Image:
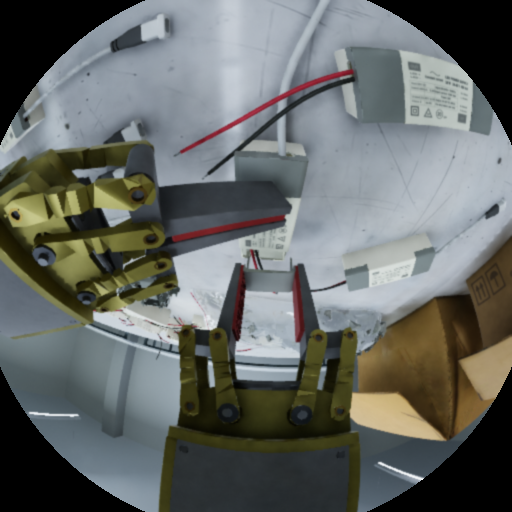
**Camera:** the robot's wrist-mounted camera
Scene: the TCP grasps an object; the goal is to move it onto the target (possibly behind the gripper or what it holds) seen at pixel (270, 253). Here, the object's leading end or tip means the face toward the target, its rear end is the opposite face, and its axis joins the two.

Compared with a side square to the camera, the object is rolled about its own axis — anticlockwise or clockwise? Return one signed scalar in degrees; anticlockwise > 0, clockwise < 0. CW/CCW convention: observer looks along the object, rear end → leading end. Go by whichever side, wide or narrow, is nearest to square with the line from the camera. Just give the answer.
1
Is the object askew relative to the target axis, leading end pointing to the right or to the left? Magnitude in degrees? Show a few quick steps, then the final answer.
Leading end at x=269, y=266
10 mm back along its center line: x=269, y=275
If it were straight, that would be at x=269, y=276
The difference has a component of 0.1 px to the right
At about 1.22 px/mm, that's 0.1 / 1.22 = 0.1 mm
Its rear end leans asin(0.1 / 10) = 1° that way, so its leading end points to the left
Answer: Left, 1°
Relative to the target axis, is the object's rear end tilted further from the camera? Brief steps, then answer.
If it were straight, the object would be seen about 57° from end-on
It's seen about 46° from end-on
Its rear end leans 57 - 46 = 11° nearer to the camera, so its leading end points further from the camera
Answer: No
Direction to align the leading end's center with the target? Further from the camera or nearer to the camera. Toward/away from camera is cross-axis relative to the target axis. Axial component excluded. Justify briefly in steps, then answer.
Leading end at x=269, y=266, target at x=270, y=253
Gap along the axis ≈ 6.3 mm
Pushed straight on, it lands at x=269, y=260
Its miss has a component of 6.3 px further from the camera
Scale that way ≈ 0.69 px/mm
Offset = 6.3 / 0.69 = 9.1 mm
Answer: Nearer
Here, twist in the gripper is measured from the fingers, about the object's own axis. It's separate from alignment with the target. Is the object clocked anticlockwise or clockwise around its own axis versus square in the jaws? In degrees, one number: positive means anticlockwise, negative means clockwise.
0
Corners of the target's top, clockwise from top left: x=259, y=248, x=284, y=250, x=282, y=259, x=258, y=257
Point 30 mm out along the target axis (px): x=269, y=286
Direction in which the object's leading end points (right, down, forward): [0.08, -0.69, 0.72]
